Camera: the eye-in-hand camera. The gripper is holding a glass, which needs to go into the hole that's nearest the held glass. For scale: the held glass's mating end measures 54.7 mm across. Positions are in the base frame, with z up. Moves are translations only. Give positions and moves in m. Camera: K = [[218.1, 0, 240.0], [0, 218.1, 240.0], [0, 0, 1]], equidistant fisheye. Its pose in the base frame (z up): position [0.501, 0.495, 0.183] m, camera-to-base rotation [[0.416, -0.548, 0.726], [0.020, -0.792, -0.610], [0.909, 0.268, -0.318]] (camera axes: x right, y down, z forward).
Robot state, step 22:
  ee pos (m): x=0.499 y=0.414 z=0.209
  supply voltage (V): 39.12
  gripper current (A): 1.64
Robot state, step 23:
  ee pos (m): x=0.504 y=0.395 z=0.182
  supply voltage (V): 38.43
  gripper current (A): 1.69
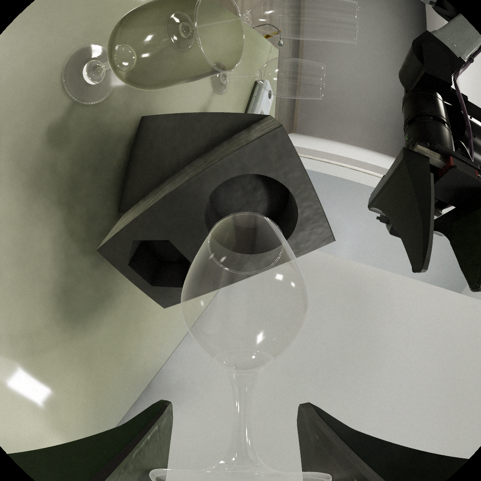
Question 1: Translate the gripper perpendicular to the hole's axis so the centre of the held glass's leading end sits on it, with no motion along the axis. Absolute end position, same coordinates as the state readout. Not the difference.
x=0.505 y=0.408 z=0.184
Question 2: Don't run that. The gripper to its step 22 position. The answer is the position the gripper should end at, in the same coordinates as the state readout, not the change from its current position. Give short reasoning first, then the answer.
Now at x=0.504 y=0.395 z=0.182
Move by x=-0.005 y=0.019 z=0.027
x: 0.504 - 0.005 = 0.499
y: 0.395 + 0.019 = 0.414
z: 0.182 + 0.027 = 0.209
Final answer: x=0.499 y=0.414 z=0.209
